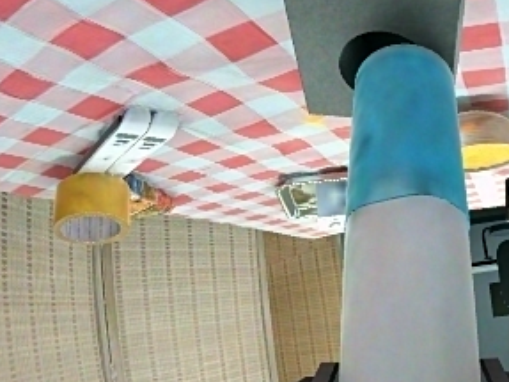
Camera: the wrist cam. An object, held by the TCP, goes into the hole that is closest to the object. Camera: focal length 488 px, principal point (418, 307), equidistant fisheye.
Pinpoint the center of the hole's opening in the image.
(385, 69)
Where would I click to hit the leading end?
(404, 79)
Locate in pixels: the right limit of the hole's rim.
(432, 82)
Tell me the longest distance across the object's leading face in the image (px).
93
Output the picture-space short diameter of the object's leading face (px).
69
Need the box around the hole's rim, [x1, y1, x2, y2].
[338, 31, 433, 102]
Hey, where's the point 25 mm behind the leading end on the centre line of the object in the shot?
(404, 114)
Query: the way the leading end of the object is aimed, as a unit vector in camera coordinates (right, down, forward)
[-0.03, -0.91, 0.41]
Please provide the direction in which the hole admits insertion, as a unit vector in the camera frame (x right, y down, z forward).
[0.15, -0.92, 0.36]
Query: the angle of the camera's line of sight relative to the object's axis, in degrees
38.9
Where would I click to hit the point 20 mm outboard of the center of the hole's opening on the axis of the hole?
(376, 97)
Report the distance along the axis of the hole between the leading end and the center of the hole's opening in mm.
6.1 mm
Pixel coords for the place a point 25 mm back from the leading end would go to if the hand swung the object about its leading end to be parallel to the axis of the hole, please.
(394, 116)
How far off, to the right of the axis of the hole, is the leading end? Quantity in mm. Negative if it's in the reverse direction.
9.7
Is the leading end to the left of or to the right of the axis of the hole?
Right
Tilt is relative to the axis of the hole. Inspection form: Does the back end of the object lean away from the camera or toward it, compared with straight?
The back end leans 5.3° toward the camera.
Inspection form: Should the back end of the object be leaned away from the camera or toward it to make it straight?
The back end should be leaned 5.3° away from the camera.
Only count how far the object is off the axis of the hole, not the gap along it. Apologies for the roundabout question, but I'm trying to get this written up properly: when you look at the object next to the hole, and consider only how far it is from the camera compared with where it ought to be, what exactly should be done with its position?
Move it farther from the camera
